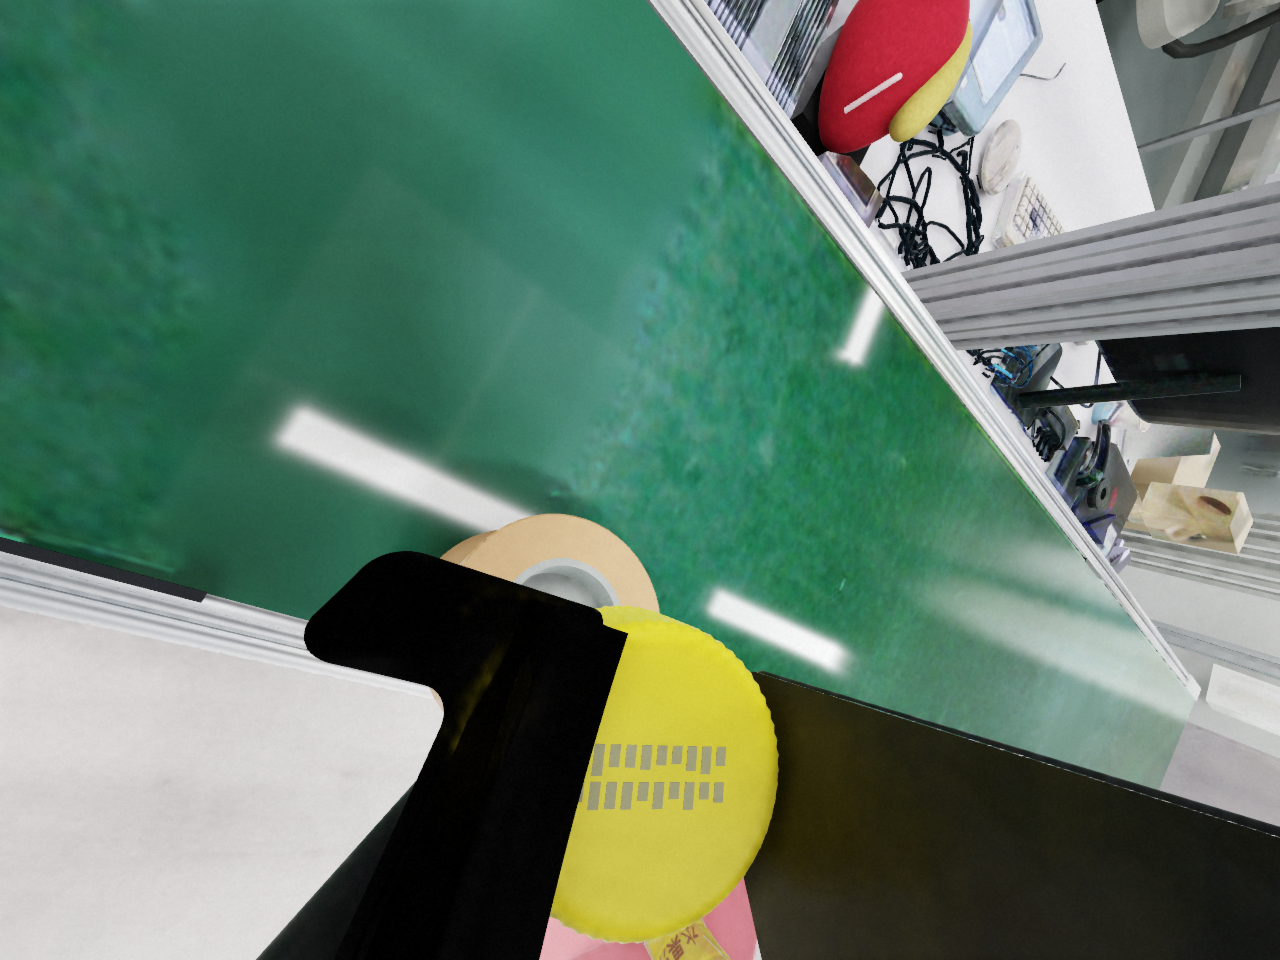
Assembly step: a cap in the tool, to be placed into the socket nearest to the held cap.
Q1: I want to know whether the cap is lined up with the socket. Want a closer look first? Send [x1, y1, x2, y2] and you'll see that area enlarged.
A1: [260, 410, 810, 960]
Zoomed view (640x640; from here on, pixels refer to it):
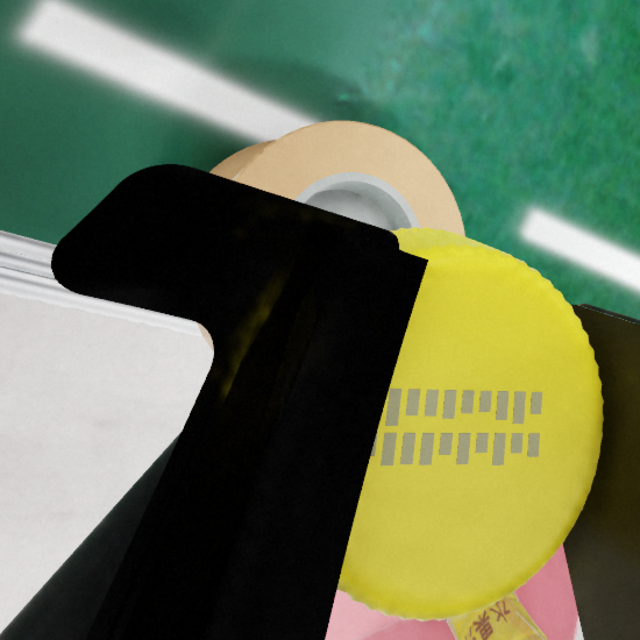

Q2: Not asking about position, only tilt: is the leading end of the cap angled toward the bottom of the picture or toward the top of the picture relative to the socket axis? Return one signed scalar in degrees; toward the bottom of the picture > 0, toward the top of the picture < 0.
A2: -11

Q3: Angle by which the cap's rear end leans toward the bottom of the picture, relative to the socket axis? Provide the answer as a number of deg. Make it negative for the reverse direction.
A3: 11

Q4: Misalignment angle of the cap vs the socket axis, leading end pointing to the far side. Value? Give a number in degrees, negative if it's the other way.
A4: 16

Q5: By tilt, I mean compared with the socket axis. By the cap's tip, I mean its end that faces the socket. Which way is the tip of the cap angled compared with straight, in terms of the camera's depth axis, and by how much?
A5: Away from the camera, 16°

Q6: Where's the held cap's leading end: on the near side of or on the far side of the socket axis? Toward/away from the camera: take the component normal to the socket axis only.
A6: near side

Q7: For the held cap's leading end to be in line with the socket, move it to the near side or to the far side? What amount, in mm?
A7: 16.9 mm to the far side

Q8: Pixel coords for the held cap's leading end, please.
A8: (413, 358)

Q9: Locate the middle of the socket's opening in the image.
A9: (354, 250)

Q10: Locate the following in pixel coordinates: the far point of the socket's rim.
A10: (415, 247)

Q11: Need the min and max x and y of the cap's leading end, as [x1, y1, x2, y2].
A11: [280, 227, 529, 503]

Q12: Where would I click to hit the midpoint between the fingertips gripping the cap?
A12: (433, 292)

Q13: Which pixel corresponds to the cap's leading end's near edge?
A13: (280, 366)

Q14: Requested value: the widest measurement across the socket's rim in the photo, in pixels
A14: 145

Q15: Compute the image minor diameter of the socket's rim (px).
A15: 131

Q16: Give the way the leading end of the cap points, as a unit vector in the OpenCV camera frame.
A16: [-0.26, 0.18, 0.95]

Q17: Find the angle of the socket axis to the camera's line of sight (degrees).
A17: 22

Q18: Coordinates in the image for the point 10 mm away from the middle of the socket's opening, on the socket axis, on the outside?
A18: (370, 246)

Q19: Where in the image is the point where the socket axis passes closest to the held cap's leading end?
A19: (504, 214)

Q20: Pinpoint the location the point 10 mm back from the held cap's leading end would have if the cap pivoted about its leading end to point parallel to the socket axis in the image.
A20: (455, 364)

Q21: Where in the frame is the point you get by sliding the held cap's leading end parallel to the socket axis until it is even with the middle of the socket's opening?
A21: (283, 337)
